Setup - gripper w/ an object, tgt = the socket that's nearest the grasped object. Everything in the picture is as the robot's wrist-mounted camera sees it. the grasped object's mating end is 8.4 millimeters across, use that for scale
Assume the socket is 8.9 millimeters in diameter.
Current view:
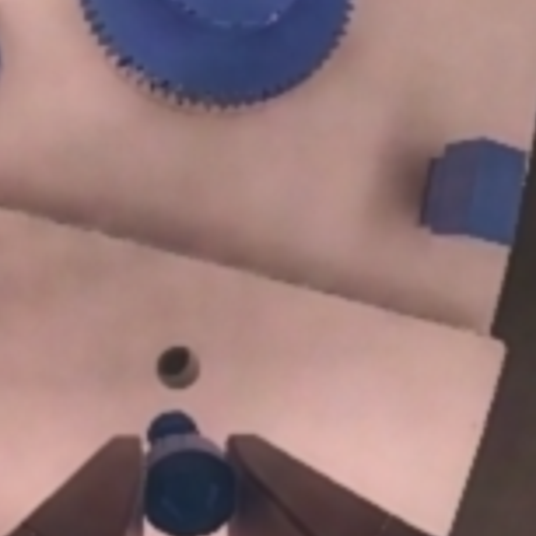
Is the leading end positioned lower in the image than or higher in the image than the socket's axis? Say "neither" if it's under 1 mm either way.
lower

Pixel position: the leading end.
[172, 434]

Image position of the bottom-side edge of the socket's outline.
[178, 389]

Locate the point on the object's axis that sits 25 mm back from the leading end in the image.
[188, 488]

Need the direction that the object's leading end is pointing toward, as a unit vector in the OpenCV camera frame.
[-0.01, -0.08, 1.00]

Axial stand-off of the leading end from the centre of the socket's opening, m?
Can't tell exactly from nearly end-on: about 0.0240 to 0.0410 m. A side view would settle it.

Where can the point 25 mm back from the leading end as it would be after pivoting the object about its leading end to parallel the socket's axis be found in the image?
[199, 483]

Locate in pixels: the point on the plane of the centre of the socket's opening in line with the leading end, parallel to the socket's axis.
[148, 389]
